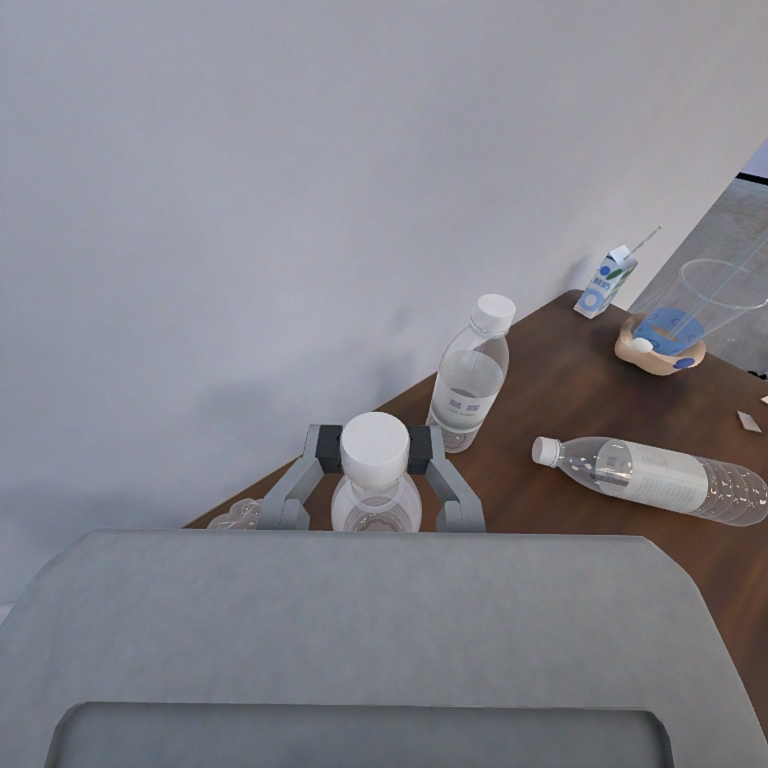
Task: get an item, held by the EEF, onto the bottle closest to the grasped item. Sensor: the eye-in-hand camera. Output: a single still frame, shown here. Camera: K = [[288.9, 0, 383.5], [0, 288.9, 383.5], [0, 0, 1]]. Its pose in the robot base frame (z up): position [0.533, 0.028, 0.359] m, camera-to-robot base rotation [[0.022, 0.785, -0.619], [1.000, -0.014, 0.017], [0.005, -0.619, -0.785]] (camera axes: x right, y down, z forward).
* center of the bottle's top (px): (374, 480)
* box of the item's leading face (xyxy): [342, 434, 407, 490]
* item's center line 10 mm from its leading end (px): (374, 447)
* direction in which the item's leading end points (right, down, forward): [-0.02, 0.75, 0.66]
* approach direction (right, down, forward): [0.00, 0.62, 0.79]
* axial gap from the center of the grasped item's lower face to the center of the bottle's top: 26.8 mm
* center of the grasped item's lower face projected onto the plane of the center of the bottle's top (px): (375, 480)

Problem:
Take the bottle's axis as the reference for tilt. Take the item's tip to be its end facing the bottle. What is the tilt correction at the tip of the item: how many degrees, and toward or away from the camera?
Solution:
10° away from the camera

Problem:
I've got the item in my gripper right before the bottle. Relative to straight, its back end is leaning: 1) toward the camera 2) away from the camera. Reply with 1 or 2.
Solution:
2

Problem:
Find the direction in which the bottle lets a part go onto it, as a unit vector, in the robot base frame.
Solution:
[0.00, 0.00, -1.00]

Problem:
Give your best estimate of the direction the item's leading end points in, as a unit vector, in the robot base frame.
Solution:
[0.18, -0.02, -0.98]

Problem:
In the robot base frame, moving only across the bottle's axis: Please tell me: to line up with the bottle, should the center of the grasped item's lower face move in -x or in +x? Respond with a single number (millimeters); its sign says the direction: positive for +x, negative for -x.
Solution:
0.1

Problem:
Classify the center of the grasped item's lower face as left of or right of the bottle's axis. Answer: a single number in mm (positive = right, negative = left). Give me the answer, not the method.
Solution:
0.5

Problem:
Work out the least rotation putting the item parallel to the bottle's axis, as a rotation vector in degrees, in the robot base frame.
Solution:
[1, 10, 0]

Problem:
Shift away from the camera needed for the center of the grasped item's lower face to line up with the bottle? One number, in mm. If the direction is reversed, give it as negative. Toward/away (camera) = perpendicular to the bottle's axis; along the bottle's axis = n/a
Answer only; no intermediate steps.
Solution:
-0.1

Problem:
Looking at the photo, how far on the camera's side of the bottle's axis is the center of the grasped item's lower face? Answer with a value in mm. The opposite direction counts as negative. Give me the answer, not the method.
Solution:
-0.1
